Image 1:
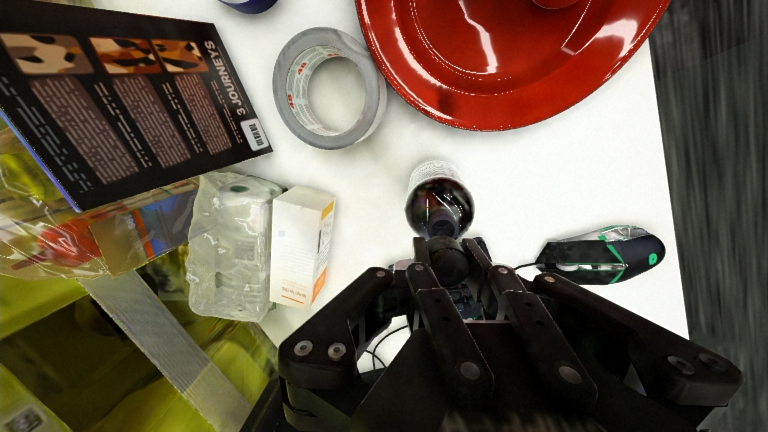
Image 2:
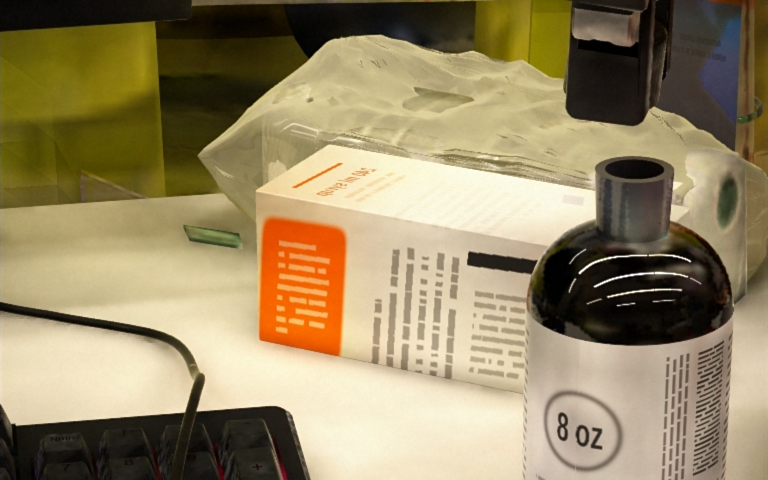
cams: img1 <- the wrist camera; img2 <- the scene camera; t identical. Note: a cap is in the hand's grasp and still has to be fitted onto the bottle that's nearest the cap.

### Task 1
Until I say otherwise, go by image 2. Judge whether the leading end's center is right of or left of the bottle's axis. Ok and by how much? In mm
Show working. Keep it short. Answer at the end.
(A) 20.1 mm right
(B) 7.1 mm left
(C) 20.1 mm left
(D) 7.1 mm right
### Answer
Leading end at (610,93), bottle at (634,169)
Gap along the axis ≈ 20.6 mm
Pushed straight on, it lands at (608,164)
Its miss has a component of 25.7 px left
Scale that way ≈ 3.61 px/mm
Offset = 25.7 / 3.61 = 7.1 mm
Final answer: B
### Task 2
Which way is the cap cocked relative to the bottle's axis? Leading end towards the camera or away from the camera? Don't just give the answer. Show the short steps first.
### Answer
Leading end at (610,93)
10 mm back along its center line: (615,60)
If it were straight, that would be at (611,59)
The difference has a component of 1.3 px towards the camera
At about 1.08 px/mm, that's 1.3 / 1.08 = 1.2 mm
Its tail end leans asin(1.2 / 10) = 7° that way, so its leading end points away from the camera
Final answer: Away
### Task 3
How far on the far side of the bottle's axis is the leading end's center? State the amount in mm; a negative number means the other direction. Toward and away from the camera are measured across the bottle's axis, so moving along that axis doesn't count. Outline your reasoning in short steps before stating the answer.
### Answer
Image 2: leading end at (610,93), bottle at (634,169)
Image 1: leading end at (440,254), bottle at (442,230)
Let g be the gap along the axis, d the offset away from image 2's camera, and s the offset to the right in image 2
s ≈ -7.1 mm
In image 2 it looks 20.6 mm out along the axis: 0.94 g + 0.33 d = 20.6
In image 1 it looks -4.0 mm across the axis (right is positive): -1.0 d + 0.06 s = -4.0
Solving: g = 20.7 mm, d = 3.6 mm
Final answer: +3.6
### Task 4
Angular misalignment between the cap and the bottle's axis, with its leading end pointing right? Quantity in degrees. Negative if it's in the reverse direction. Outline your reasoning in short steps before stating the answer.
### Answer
Leading end at (610,93)
10 mm back along its center line: (615,60)
If it were straight, that would be at (611,59)
The difference has a component of 3.4 px right
At about 3.65 px/mm, that's 3.4 / 3.65 = 0.9 mm
Its tail end leans asin(0.9 / 10) = 5° that way, so its leading end points left
Final answer: -5
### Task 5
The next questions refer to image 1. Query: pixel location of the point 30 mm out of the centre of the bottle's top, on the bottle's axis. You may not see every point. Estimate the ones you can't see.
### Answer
(446,251)
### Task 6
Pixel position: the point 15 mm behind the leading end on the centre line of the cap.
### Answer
(445,264)
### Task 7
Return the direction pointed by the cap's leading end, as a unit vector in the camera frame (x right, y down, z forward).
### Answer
[0.03, -0.27, 0.96]
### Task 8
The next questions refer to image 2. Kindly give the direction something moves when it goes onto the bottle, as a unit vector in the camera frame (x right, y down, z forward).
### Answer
[0.01, 0.93, 0.36]
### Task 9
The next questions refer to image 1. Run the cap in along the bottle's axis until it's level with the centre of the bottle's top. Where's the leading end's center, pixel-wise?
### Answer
(438,239)
